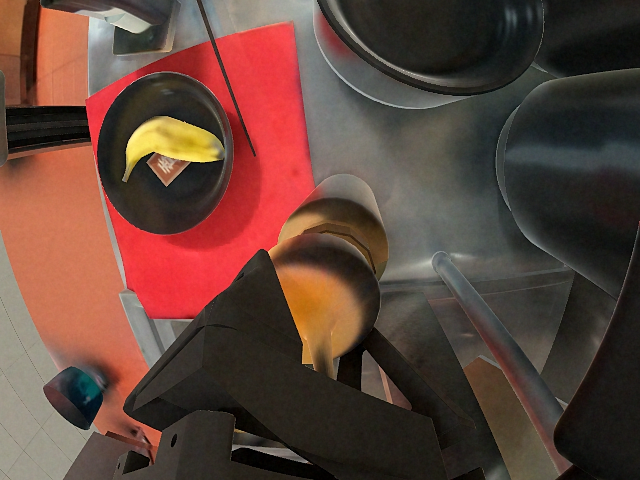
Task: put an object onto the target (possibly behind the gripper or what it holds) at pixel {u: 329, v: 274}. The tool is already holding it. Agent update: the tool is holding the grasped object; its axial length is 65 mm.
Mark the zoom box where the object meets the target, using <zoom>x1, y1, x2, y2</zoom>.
<zoom>140, 160, 390, 410</zoom>
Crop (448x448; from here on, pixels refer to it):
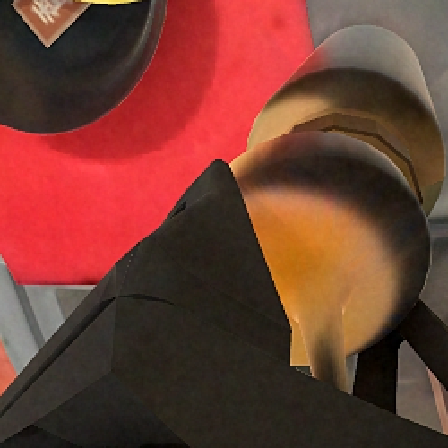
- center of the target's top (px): (339, 205)
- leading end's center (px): (308, 240)
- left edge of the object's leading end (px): (191, 241)
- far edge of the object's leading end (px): (302, 328)
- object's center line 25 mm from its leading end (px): (324, 296)
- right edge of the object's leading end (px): (418, 236)
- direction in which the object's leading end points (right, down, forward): [-0.17, -0.36, 0.92]
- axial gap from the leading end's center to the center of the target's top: 36.1 mm
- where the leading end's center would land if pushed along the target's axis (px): (316, 185)

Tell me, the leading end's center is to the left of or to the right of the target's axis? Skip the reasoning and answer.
left

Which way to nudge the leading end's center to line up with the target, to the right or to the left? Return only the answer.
right

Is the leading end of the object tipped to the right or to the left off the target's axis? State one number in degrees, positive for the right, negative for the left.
-12

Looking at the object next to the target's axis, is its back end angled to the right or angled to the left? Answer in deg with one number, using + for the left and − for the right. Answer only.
-12

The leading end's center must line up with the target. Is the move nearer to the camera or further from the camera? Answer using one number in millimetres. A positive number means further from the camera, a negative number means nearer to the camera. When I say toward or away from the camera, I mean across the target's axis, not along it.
+6.4

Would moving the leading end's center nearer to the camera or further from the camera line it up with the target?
further
